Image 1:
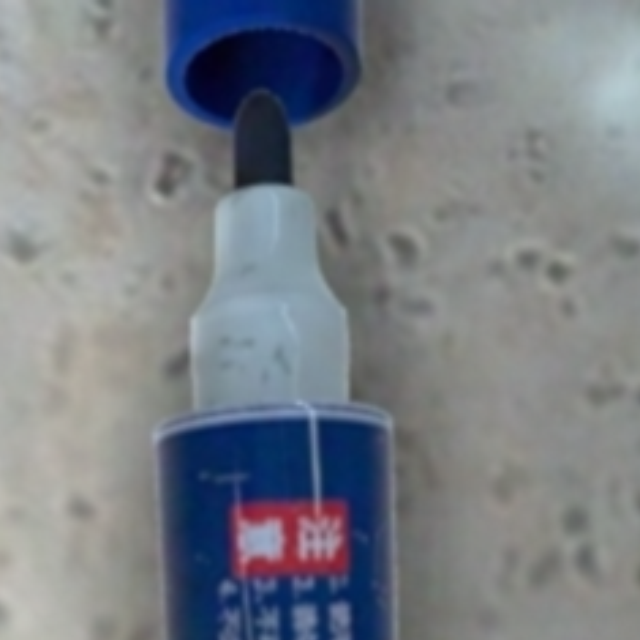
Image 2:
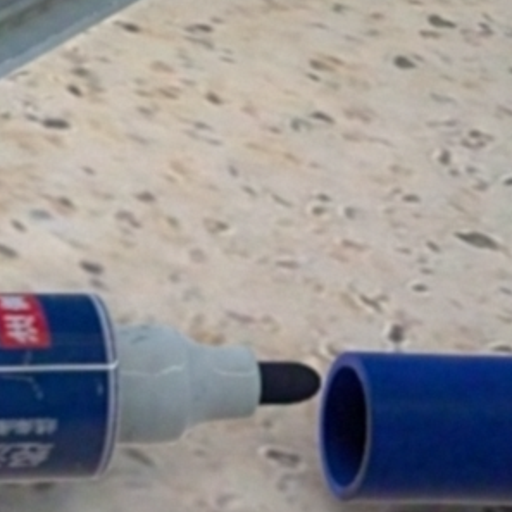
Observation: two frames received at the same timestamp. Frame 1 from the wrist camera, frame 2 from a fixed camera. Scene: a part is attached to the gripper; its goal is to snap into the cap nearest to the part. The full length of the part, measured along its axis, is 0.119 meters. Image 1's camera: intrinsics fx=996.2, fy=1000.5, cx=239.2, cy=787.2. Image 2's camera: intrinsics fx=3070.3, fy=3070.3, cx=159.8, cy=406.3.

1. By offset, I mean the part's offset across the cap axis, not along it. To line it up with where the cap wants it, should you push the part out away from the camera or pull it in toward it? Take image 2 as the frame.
Push out

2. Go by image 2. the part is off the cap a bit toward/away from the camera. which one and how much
toward, 2 mm

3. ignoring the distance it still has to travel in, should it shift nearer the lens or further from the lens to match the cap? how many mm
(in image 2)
further from the lens, 2 mm

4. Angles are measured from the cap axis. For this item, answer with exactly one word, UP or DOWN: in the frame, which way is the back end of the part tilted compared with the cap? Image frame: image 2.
DOWN

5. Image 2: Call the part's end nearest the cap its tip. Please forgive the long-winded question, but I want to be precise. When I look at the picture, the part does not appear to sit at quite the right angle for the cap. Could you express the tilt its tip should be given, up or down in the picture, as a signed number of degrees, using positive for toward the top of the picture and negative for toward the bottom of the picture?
-2.4°

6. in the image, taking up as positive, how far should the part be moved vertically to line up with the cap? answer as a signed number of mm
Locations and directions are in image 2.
-4 mm

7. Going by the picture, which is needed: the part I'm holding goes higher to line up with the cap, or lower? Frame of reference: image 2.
lower
